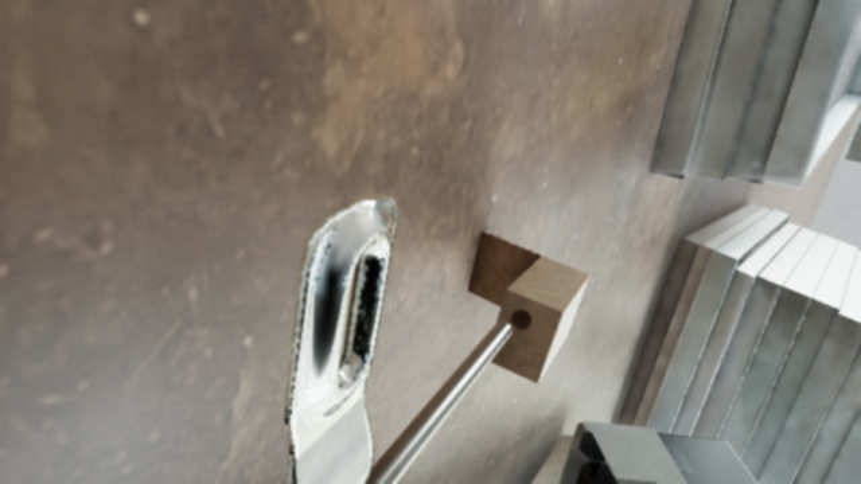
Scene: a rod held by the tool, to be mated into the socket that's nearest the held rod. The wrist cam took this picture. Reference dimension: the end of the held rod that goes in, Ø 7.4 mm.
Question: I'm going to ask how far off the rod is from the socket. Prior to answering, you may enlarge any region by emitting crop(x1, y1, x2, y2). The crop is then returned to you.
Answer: crop(460, 250, 600, 390)
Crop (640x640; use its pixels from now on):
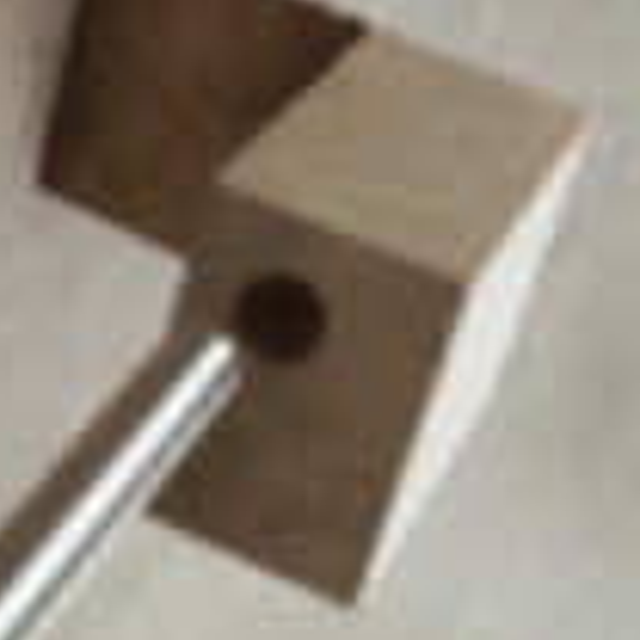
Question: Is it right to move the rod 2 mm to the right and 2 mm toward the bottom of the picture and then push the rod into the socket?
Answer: No. Swing the rod's tail end 3 degrees toward the top of the picture, pivoting on its leading end. Then make that move, and guide it straight in.
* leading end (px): [201, 359]
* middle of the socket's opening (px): [280, 318]
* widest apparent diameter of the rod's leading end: 87 px
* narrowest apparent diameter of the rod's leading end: 74 px
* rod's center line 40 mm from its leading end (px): [33, 565]
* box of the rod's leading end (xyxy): [160, 319, 242, 399]
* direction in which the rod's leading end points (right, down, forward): [0.41, -0.26, 0.87]
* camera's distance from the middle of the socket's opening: 26.5 cm
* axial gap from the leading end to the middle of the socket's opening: 16 mm
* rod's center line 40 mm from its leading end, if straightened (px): [35, 544]
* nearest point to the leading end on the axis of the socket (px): [226, 381]
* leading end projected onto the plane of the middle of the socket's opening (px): [256, 298]
